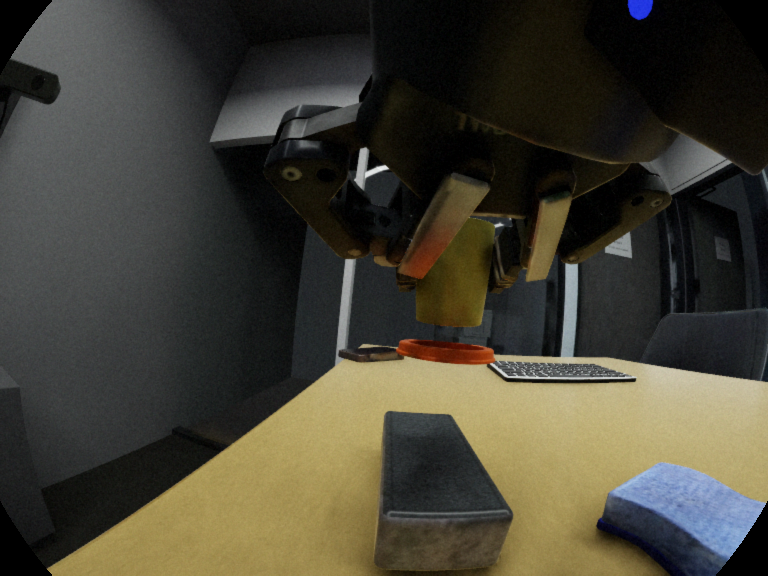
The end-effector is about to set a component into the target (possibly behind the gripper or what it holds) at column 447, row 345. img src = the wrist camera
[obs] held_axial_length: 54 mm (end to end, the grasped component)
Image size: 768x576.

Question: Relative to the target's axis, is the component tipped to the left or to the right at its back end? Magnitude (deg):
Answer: 0°

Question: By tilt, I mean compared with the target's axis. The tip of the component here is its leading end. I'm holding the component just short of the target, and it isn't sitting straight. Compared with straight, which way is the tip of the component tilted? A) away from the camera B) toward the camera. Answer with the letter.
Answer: A

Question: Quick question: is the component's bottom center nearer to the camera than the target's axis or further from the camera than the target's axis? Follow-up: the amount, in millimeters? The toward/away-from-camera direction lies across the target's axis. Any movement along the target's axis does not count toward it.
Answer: Can't tell exactly from this view: somewhere between 11 mm nearer and 15 mm further. I'd look again from closer, or from another side.
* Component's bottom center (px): (448, 322)

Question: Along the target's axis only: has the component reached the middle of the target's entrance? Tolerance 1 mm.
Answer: No
